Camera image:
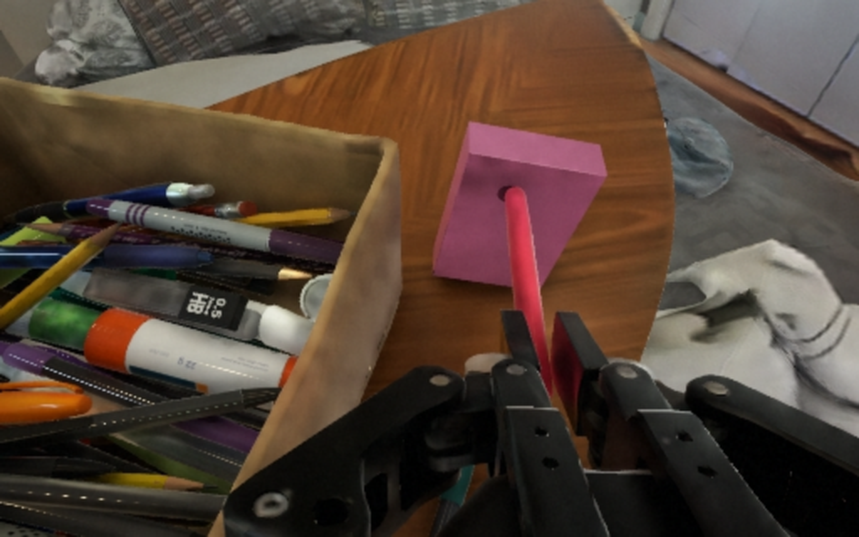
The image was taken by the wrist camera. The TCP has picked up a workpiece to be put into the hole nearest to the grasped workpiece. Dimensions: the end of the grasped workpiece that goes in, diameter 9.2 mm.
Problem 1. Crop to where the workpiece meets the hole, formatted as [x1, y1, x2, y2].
[430, 100, 600, 270]
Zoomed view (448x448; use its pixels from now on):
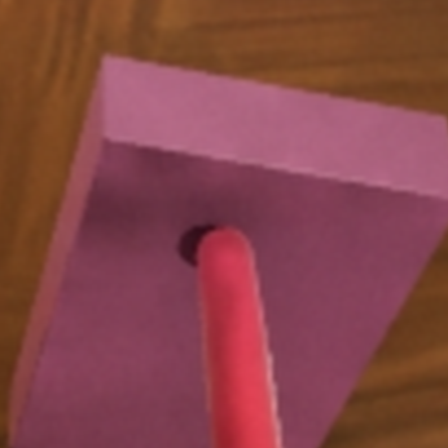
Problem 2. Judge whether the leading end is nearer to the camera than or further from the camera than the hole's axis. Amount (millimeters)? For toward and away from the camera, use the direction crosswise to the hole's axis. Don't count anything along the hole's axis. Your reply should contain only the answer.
9.6 mm nearer
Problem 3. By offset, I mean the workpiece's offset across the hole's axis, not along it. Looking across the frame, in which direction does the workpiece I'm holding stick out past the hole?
To the right.
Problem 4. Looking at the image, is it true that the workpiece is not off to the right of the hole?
No
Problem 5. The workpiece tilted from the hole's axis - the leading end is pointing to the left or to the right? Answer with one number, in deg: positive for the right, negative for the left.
-1
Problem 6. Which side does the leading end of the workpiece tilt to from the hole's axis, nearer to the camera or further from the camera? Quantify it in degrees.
4° further
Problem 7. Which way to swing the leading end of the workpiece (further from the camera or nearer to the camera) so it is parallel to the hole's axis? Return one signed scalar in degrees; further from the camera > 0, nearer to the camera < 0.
-4
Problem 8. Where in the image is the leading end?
(223, 242)
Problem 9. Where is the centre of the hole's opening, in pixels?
(207, 246)
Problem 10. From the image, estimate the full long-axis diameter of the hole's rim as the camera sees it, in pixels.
60
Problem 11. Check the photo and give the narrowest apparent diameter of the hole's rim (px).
43
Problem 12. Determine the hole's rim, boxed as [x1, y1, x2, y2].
[177, 224, 237, 267]
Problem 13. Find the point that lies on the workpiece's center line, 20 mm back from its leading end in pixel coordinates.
(232, 325)
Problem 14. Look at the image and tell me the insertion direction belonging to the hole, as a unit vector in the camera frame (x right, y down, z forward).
[0.05, -0.78, 0.62]
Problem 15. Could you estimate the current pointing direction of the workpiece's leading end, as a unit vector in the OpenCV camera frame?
[0.04, -0.73, 0.68]
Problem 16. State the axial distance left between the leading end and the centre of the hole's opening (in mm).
9.5
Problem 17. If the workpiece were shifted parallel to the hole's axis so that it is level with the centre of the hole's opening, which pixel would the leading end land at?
(220, 203)
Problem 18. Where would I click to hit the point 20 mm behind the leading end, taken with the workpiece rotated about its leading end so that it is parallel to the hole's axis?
(230, 332)
